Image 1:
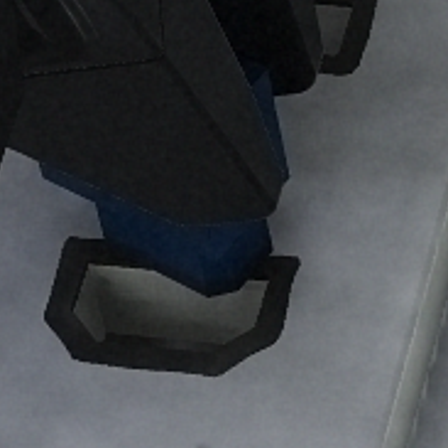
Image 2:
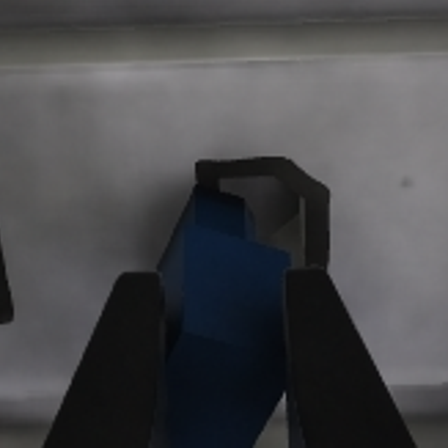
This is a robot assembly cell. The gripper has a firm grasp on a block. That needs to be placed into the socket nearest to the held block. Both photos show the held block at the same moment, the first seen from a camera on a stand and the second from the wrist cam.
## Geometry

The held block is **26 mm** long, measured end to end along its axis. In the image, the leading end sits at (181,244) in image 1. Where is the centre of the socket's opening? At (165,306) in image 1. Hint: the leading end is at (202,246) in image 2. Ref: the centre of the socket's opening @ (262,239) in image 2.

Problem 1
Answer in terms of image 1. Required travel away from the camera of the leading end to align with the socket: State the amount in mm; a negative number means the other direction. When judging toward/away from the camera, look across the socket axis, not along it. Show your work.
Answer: Image 1: leading end at (181,244), socket at (165,306)
Image 2: leading end at (202,246), socket at (262,239)
Let g be the gap along the axis, d the offset away from image 1's camera, and s the offset to the right in image 1
s ≈ 2.9 mm
In image 1 it looks 5.4 mm out along the axis: 0.65 g + 0.76 d = 5.4
In image 2 it looks -7.1 mm across the axis (right is positive): -0.92 d - 0.39 s = -7.1
Solving: g = 0.7 mm, d = 6.5 mm
=> -6.5
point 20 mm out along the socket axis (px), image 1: (133,170)
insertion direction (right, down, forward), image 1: [0.11, 0.66, 0.75]
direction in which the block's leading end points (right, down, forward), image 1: [0.11, 0.65, 0.75]
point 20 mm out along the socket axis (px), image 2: (270,367)
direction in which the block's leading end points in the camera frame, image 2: [-0.01, -0.52, 0.86]
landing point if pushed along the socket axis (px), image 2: (202,241)
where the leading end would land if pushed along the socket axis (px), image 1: (182,249)
